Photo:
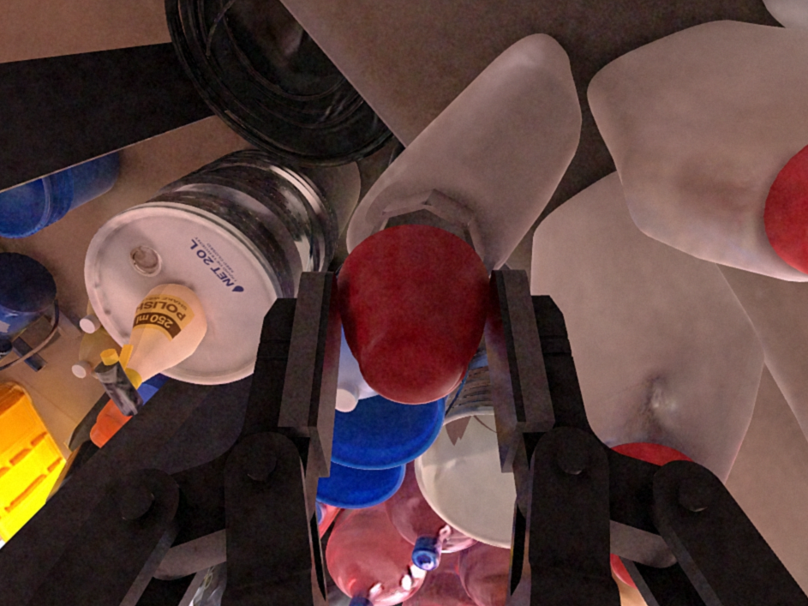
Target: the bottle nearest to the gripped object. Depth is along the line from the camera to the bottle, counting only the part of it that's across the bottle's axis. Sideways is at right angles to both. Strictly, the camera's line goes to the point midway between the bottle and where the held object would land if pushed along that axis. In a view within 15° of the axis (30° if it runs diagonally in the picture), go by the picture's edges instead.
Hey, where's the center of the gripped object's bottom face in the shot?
(413, 293)
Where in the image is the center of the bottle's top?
(420, 259)
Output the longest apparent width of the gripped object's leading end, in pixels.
153 px
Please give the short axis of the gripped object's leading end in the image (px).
133 px
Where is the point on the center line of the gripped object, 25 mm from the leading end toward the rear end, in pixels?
(413, 357)
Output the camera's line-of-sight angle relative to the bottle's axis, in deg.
26°
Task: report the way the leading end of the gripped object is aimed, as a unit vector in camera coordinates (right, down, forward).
[-0.01, -0.48, 0.88]
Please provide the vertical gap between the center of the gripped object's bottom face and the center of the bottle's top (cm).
0.82 cm
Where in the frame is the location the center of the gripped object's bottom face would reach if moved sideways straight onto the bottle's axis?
(412, 274)
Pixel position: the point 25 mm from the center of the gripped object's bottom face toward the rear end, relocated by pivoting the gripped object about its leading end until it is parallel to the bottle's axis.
(386, 350)
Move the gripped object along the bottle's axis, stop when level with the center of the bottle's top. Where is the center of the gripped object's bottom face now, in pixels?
(420, 278)
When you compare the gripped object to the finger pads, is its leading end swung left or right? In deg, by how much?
Right, 1°
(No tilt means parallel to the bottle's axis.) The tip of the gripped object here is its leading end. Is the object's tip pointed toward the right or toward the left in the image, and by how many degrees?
Toward the left, 12°
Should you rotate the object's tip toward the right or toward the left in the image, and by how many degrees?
Toward the right, 12°
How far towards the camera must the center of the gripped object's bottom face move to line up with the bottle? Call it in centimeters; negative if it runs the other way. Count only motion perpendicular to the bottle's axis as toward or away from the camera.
0.44
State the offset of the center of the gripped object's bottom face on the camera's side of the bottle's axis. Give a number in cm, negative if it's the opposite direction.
-0.44
